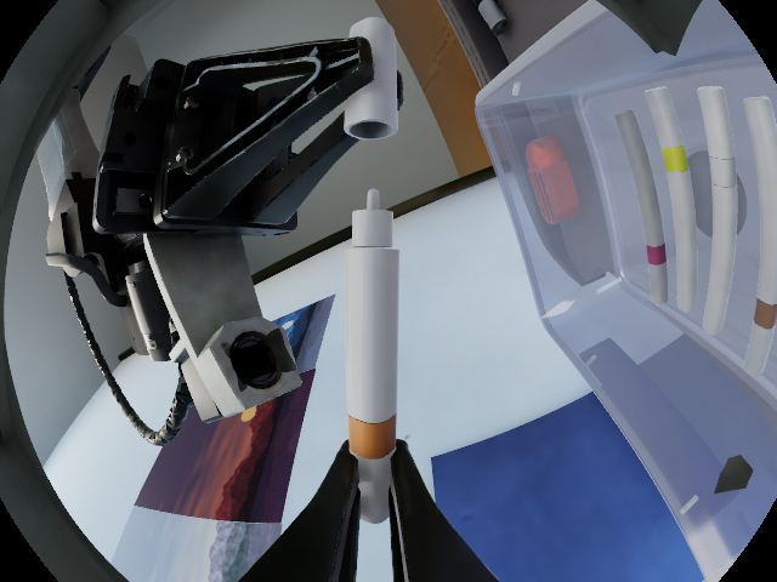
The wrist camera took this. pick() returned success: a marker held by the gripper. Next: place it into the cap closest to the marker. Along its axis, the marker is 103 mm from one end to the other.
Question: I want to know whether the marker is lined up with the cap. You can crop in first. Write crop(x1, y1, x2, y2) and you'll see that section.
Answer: crop(270, 90, 520, 340)
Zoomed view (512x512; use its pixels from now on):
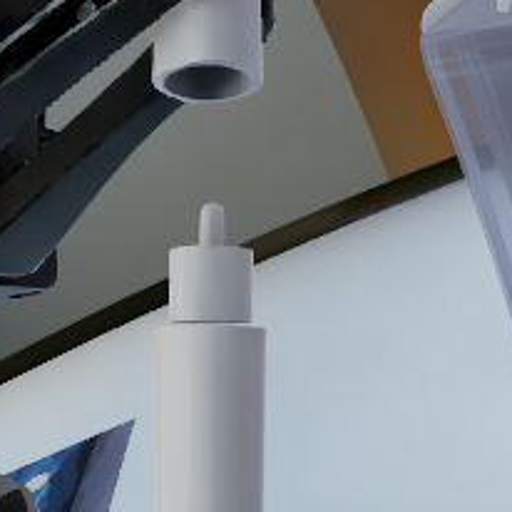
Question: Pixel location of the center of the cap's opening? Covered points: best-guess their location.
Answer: (207, 83)
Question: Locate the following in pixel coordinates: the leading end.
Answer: (212, 203)
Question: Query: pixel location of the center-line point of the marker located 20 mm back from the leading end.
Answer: (210, 362)
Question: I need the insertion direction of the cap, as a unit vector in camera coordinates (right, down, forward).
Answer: [-0.01, -0.99, -0.10]
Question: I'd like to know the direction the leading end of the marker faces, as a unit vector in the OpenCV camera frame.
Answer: [0.01, -0.99, -0.10]
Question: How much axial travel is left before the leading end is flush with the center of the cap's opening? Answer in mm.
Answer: 15.5 mm
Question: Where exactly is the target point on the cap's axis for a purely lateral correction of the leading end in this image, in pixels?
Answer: (207, 198)
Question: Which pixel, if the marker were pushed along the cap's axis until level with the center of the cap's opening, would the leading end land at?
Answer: (212, 90)
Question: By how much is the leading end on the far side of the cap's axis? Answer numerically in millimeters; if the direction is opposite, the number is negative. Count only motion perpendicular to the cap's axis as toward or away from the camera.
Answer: 2.5
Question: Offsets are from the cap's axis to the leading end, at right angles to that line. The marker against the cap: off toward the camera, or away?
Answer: away
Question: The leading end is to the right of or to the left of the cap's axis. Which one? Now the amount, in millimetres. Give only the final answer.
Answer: 0.6 mm right
